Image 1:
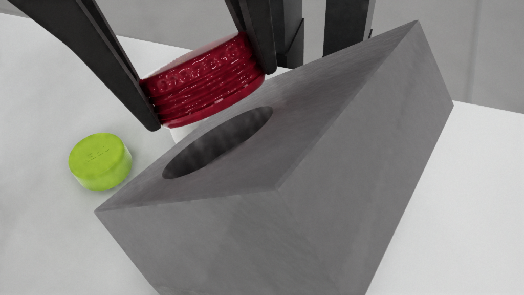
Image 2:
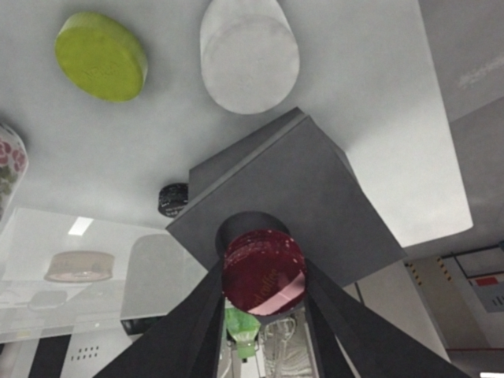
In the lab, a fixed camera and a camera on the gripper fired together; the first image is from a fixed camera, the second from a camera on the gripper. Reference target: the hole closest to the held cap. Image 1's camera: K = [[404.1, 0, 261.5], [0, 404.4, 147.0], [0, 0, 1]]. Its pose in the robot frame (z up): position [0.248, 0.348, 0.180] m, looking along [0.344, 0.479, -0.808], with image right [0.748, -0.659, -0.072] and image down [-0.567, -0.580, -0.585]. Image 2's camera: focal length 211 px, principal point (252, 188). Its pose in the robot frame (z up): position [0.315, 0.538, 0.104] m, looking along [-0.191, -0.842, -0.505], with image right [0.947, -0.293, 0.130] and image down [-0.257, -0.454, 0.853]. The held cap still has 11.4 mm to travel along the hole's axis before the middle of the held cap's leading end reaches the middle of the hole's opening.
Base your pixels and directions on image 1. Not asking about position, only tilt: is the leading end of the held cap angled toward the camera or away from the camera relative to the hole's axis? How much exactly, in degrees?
3° away
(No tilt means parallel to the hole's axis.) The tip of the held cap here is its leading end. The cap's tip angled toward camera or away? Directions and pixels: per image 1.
away
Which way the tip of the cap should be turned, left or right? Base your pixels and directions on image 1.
It should be turned to the right.
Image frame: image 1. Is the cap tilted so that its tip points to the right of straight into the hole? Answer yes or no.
no
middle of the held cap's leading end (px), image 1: (214, 102)
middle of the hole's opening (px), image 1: (217, 140)
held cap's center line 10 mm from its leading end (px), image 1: (201, 74)
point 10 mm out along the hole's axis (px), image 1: (201, 115)
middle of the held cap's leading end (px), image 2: (263, 259)
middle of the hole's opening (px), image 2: (253, 246)
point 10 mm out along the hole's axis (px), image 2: (251, 257)
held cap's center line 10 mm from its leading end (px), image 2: (264, 274)
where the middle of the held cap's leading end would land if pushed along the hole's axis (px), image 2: (264, 245)
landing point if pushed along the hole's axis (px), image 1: (232, 130)
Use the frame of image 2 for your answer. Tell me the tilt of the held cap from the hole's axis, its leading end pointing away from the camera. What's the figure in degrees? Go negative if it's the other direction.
-2
